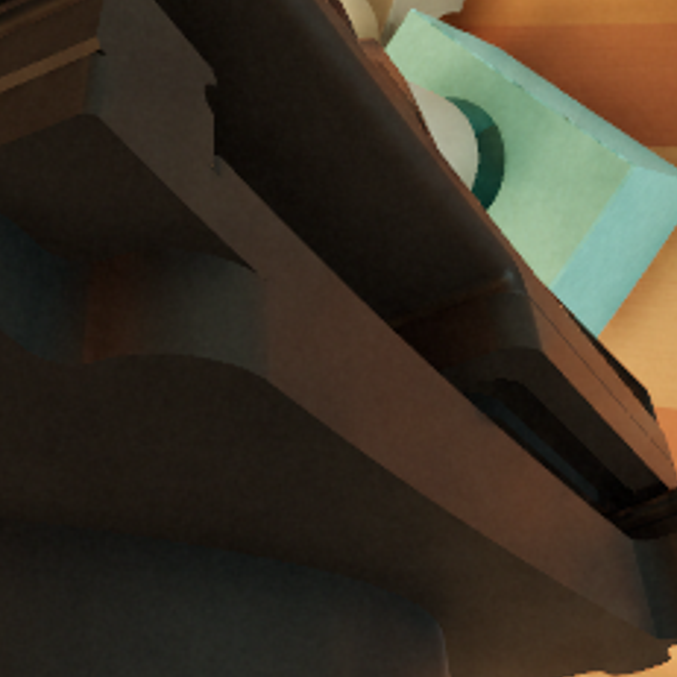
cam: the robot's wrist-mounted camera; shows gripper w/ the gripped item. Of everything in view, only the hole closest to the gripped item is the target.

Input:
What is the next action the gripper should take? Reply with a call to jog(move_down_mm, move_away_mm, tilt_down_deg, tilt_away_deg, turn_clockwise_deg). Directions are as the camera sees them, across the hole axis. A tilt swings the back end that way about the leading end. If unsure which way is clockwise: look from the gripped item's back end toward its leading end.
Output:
jog(-0.4, -2.8, 0, 15, 0)
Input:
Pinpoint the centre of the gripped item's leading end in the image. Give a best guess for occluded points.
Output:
(409, 159)
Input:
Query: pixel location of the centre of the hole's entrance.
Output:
(442, 165)
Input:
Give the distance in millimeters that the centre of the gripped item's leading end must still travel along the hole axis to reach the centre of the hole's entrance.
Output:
8.0 mm
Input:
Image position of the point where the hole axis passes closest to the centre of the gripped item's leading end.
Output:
(421, 160)
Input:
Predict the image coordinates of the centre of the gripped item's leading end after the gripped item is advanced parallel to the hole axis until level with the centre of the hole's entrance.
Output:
(430, 164)
